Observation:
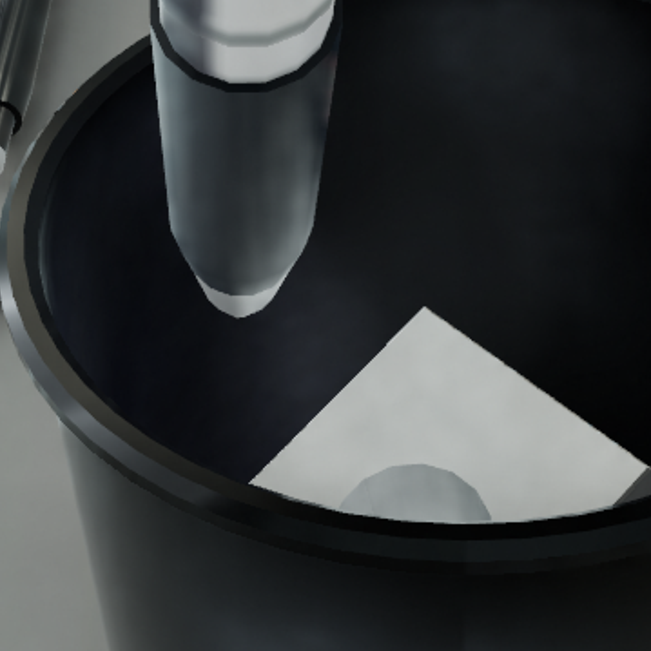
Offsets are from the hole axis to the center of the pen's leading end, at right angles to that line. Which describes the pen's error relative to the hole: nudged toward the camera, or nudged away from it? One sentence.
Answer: It's nudged away from the camera.
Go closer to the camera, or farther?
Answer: Closer.
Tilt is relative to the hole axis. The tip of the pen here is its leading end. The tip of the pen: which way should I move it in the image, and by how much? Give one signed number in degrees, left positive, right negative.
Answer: -7°
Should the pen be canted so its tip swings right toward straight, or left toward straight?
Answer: Right
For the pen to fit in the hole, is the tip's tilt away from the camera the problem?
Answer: Yes
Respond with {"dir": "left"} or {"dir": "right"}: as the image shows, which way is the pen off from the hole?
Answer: {"dir": "left"}
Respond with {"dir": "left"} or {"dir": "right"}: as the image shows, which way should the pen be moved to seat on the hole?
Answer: {"dir": "right"}
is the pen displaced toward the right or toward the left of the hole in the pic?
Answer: toward the left
